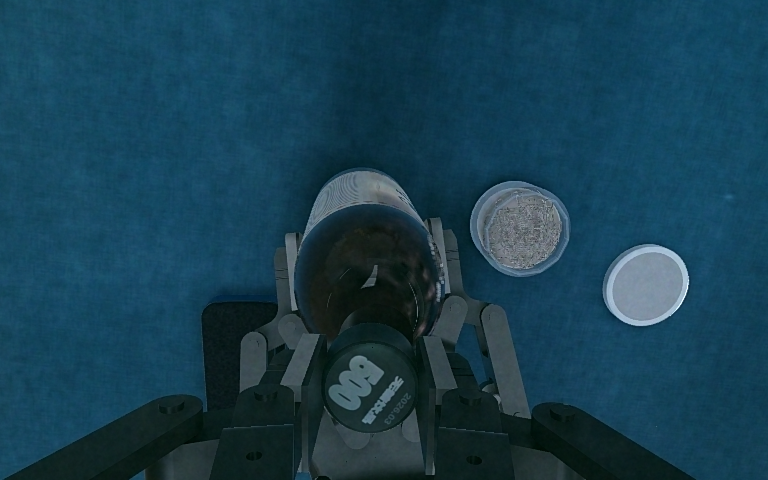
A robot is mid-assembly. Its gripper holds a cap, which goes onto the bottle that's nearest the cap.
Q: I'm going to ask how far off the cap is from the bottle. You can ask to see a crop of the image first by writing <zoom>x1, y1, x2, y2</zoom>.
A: <zoom>280, 240, 450, 410</zoom>
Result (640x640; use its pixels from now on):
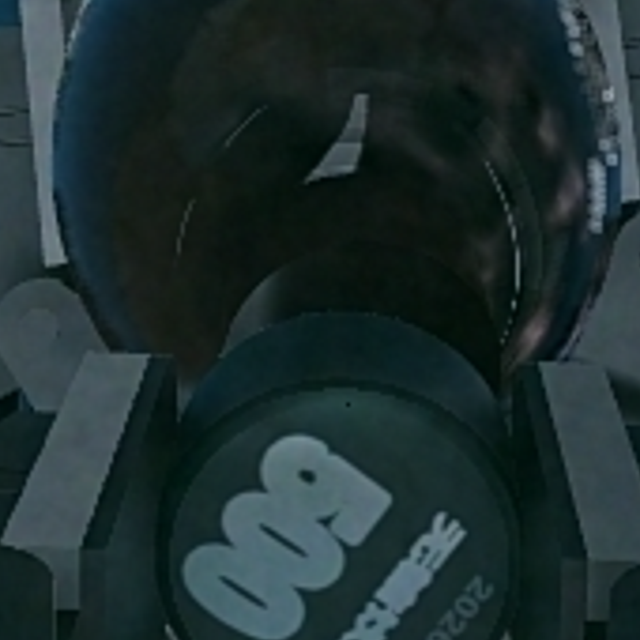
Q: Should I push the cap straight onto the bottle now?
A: No. Swing the cap's tail end 3 degrees right and 4 degrees away from the camera, pivoting on its leading end. Move the cap 2 mm right and 5 mm toward the camera. Then slide it straight on.
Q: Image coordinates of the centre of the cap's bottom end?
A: (343, 472)
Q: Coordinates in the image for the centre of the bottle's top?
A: (361, 373)
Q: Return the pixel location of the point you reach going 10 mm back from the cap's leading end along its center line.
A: (340, 528)
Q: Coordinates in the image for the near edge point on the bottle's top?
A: (348, 241)
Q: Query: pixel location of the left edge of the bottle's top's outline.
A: (220, 389)
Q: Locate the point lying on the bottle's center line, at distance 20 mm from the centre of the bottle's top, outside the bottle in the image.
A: (375, 488)
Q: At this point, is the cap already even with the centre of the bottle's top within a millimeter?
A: No
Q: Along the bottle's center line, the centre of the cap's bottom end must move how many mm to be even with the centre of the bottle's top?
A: 8 mm
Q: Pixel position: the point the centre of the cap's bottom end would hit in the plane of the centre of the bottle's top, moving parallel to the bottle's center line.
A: (339, 426)
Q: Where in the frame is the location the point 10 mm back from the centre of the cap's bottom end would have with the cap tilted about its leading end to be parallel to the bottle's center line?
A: (348, 535)
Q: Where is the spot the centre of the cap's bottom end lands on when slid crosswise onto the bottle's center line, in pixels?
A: (367, 418)
